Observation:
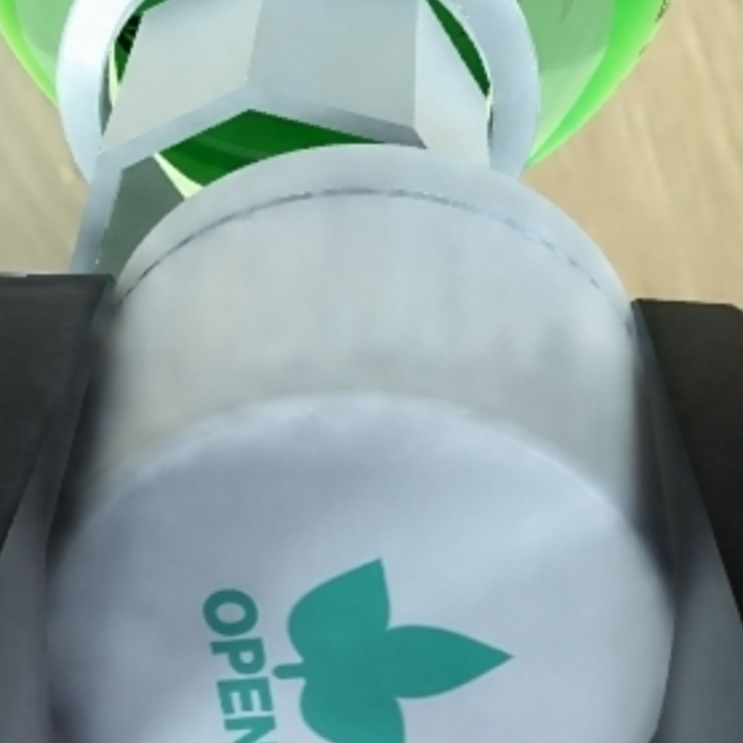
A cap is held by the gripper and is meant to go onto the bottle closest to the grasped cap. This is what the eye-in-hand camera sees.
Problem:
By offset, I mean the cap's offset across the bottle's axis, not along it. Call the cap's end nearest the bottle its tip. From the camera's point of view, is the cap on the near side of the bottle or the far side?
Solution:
The far side.
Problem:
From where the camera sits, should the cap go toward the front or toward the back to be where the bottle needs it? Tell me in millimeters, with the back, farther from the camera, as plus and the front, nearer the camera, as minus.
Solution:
-1.7 mm
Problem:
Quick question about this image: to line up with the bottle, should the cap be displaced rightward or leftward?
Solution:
It should be displaced leftward.
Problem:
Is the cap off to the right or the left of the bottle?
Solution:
It's off to the right.
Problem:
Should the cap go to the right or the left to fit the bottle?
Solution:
It should go to the left.
